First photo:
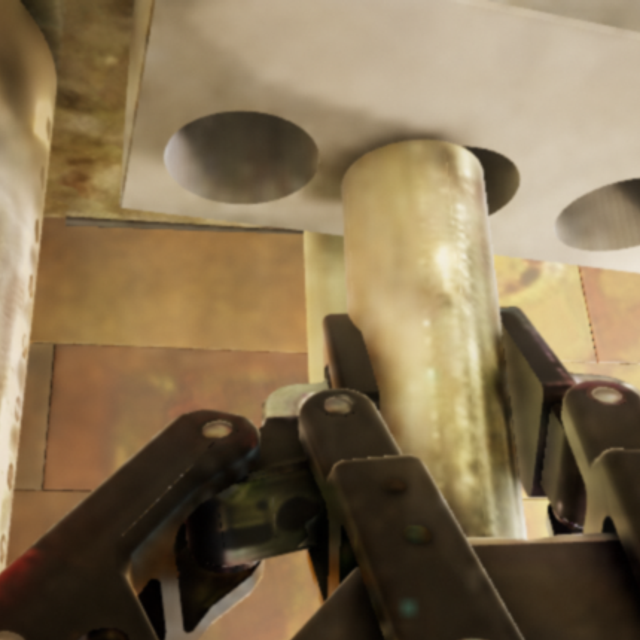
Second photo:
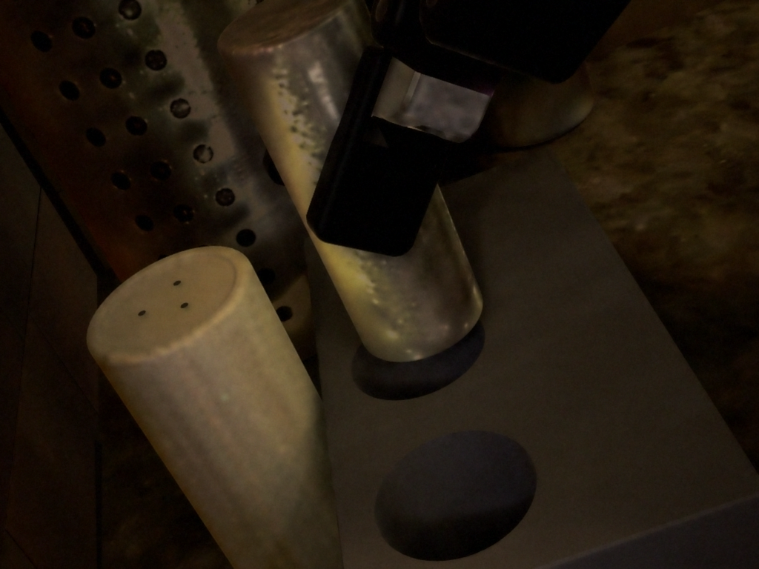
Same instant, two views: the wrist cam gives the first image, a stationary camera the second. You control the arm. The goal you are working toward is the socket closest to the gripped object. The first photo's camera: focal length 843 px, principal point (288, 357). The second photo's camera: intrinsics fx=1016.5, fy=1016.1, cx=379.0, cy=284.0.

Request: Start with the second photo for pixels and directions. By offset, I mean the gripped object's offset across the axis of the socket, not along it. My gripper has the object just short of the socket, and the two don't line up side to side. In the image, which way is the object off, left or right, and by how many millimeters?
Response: Right, 3.9 mm

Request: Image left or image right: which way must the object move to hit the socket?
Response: Image left

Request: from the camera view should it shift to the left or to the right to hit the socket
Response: to the left

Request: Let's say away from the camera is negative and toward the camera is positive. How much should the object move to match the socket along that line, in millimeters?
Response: +9.3 mm

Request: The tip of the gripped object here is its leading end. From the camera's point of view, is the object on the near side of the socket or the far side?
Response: The far side.
